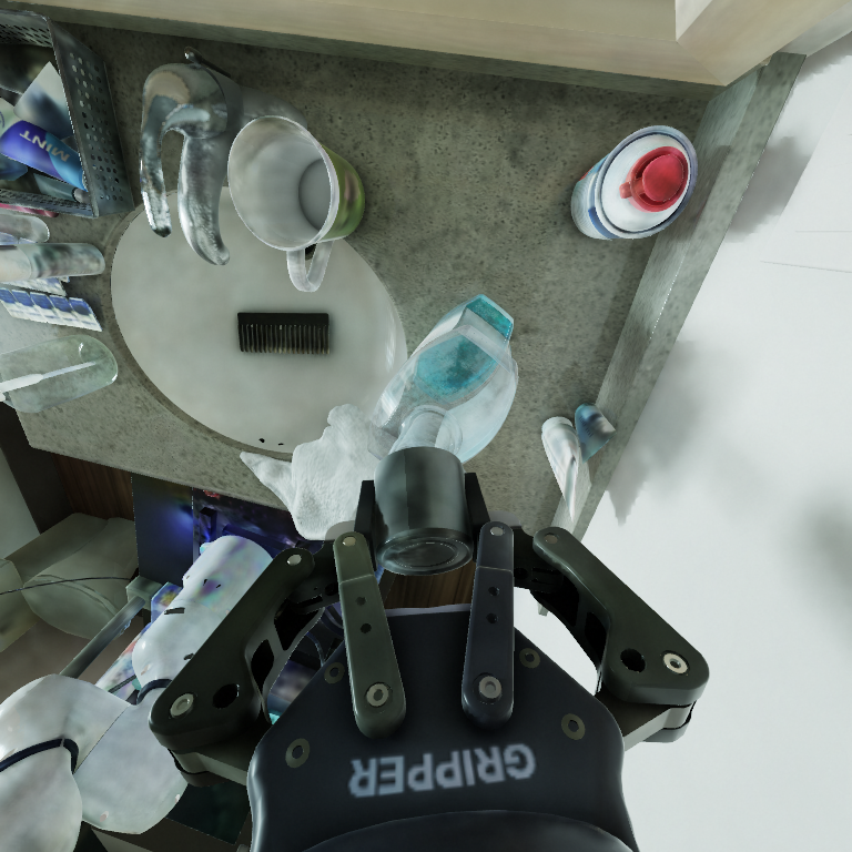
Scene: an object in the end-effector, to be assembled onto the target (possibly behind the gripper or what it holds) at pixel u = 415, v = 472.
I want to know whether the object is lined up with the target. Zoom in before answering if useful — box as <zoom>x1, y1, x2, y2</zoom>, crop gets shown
<zoom>270, 360, 560, 650</zoom>
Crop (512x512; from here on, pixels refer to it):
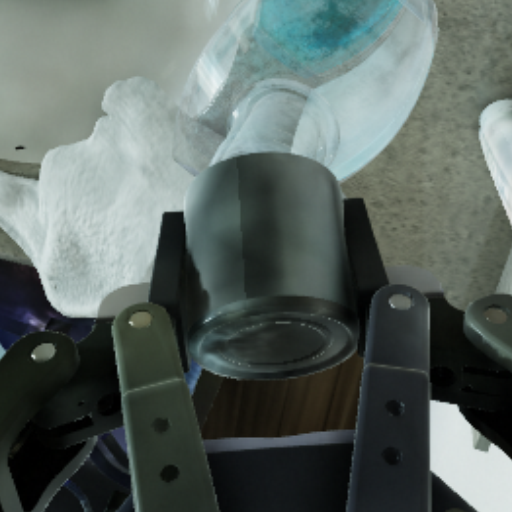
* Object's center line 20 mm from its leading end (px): (268, 264)
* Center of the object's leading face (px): (263, 199)
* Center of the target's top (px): (257, 197)
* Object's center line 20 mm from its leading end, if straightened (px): (246, 244)
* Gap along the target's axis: 23.2 mm
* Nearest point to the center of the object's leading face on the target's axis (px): (240, 242)
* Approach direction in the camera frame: [0.19, -0.44, 0.88]
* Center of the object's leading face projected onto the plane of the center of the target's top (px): (278, 157)
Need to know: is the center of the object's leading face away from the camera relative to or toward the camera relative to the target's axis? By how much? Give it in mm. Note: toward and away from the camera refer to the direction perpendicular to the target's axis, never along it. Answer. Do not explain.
16.6 mm toward
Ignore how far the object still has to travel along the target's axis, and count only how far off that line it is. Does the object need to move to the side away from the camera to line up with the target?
Yes
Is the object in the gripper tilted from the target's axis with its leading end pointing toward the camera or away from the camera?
Toward
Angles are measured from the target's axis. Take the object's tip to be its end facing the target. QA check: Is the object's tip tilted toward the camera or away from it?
The tip is tilted 16.2° toward the camera.
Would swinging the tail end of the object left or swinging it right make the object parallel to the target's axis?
Left
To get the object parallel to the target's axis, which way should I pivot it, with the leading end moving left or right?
Right
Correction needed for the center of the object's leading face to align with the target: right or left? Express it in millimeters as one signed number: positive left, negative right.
1.7
